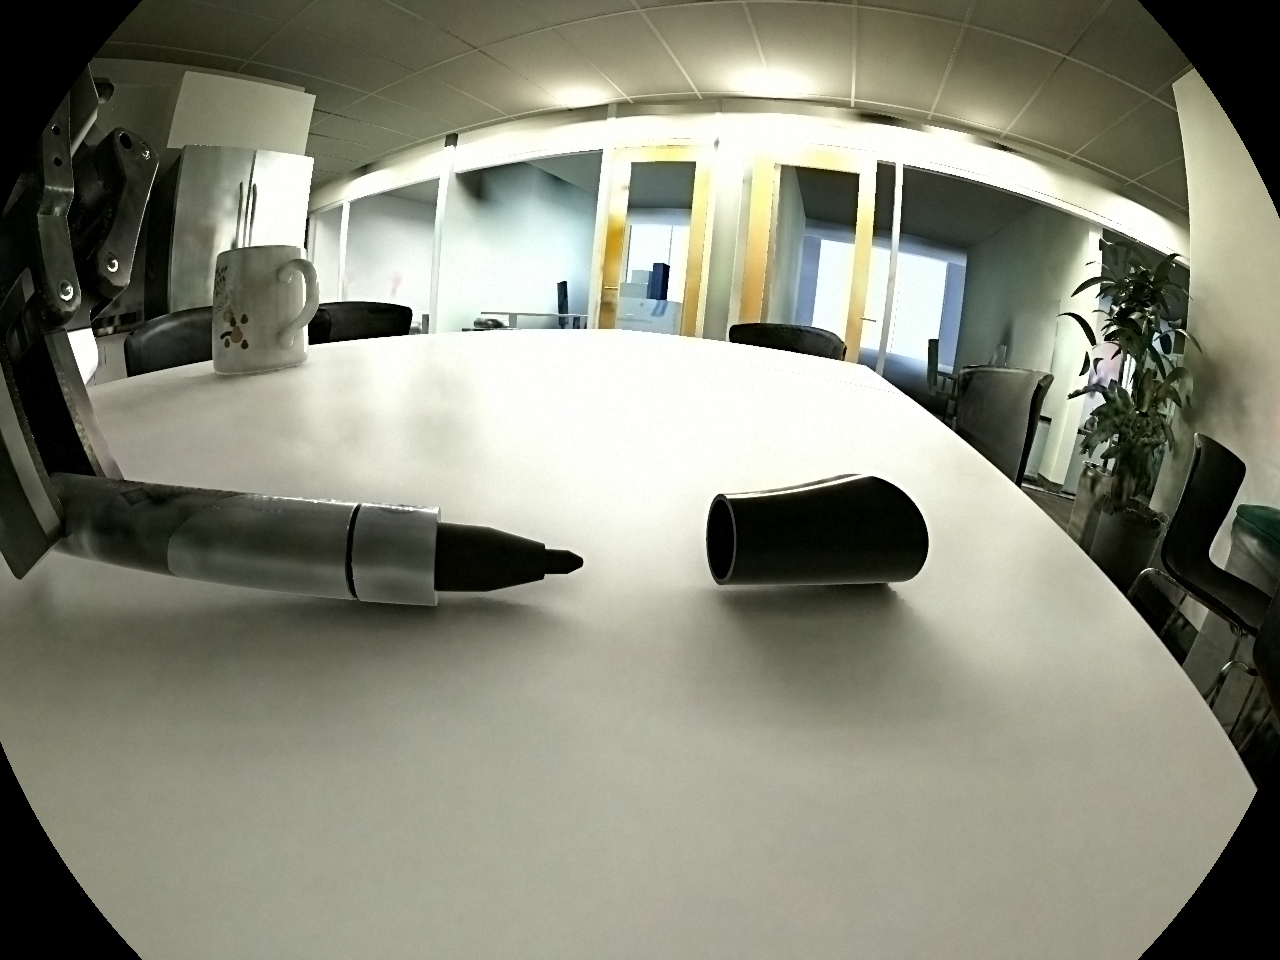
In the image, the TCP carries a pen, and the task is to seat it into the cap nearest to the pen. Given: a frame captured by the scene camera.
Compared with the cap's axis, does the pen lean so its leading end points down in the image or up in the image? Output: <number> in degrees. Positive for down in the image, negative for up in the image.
1.2

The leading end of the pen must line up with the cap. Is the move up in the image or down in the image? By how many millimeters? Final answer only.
Up, 3.6 mm

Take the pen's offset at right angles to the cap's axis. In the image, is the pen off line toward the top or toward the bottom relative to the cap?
Toward the bottom

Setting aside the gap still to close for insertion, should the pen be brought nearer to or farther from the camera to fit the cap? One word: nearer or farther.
nearer

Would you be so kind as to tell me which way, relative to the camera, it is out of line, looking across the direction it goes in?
Away from the camera

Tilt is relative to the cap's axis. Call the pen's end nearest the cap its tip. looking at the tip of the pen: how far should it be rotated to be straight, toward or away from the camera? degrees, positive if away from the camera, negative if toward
-11.1°

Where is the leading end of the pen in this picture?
(583, 562)

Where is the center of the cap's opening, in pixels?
(720, 539)

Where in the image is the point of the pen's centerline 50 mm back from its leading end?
(284, 544)

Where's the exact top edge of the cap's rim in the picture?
(719, 499)

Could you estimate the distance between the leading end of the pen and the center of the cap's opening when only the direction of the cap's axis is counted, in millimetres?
22.9 mm

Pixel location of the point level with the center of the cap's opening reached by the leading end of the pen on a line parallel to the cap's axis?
(716, 560)

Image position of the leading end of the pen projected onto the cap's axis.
(584, 539)
